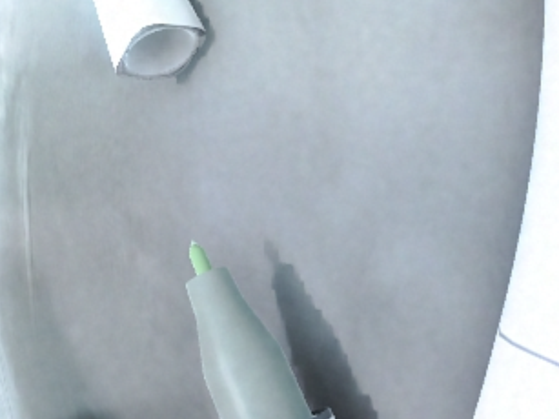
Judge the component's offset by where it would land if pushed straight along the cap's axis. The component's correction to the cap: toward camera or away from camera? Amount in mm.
Away from camera, 2 mm.
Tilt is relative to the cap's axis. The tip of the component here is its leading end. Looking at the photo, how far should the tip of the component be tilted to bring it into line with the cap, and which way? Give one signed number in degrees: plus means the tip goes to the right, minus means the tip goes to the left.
1.7°
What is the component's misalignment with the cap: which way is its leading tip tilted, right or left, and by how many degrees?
Left, 1.7 degrees
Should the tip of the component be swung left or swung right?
It should be swung right.
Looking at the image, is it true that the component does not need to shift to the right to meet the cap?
No
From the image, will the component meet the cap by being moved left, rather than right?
No
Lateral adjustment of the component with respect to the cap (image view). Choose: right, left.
Right
